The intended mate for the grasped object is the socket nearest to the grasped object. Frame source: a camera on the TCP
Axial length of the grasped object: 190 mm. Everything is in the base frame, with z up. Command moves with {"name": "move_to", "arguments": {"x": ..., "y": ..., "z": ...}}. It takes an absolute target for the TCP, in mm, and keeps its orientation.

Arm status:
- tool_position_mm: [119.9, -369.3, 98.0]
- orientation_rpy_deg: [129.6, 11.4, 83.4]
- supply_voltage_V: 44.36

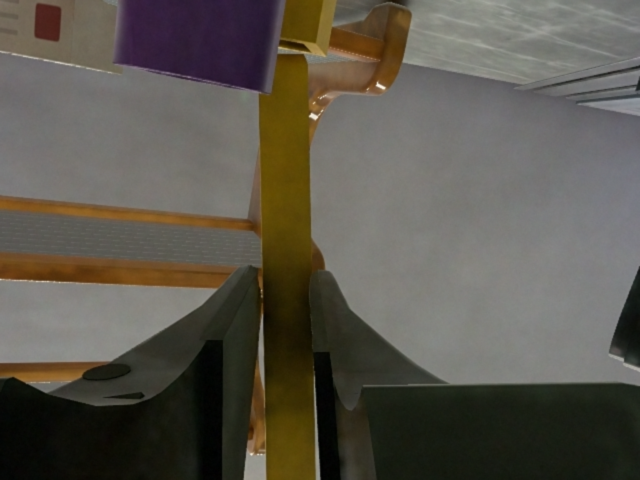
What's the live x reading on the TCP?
119.9
